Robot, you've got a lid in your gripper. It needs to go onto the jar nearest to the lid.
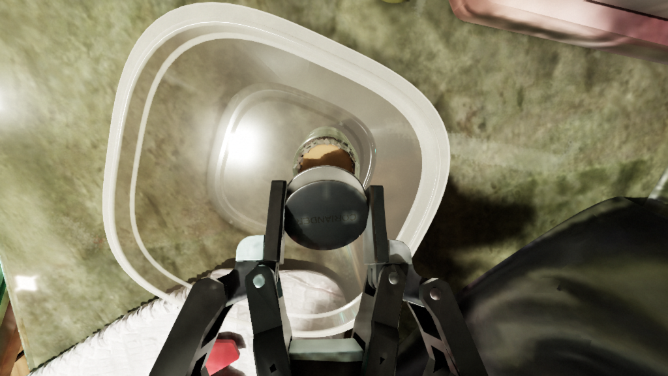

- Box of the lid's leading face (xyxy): [282, 164, 365, 234]
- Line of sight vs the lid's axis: 34°
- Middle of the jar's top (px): (326, 175)
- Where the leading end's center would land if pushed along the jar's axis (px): (324, 197)
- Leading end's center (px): (324, 202)
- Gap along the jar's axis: 7.9 mm
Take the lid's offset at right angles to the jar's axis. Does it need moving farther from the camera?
No.
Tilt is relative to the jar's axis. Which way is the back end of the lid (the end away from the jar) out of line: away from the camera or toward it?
Away from the camera
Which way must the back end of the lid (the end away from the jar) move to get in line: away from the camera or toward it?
Toward it
